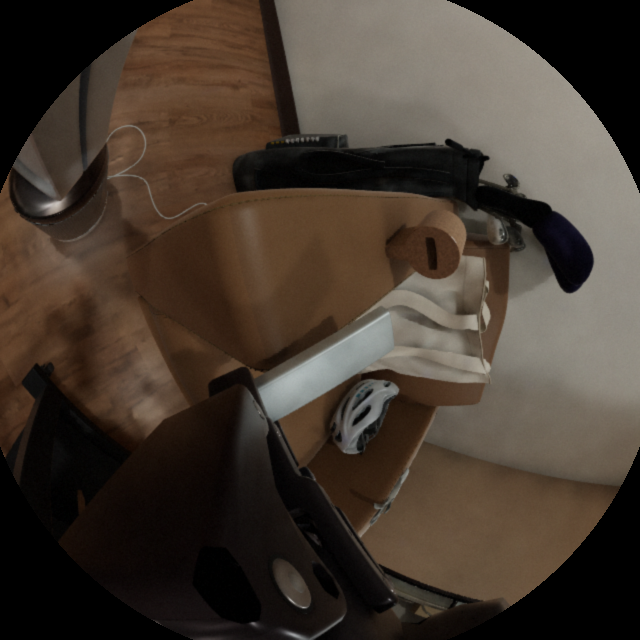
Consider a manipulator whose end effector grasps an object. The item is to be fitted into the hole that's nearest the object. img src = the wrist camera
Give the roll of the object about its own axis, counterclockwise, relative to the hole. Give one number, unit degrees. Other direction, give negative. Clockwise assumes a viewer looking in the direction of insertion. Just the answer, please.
-4

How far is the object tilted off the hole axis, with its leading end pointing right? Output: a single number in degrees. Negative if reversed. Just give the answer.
25

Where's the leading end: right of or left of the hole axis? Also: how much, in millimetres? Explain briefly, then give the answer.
Leading end at (389, 329), hole at (431, 254)
Gap along the axis ≈ 94.6 mm
Pushed straight in, it lands at (432, 254)
Its miss has a component of 0.8 px right
Scale that way ≈ 1.2 px/mm
Offset = 0.8 / 1.2 = 0.7 mm
=> Right, 0.7 mm
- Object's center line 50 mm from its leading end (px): (307, 379)
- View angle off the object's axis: 66°
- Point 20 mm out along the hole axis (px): (425, 264)
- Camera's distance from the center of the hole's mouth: 20.3 cm
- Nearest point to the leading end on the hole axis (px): (388, 328)
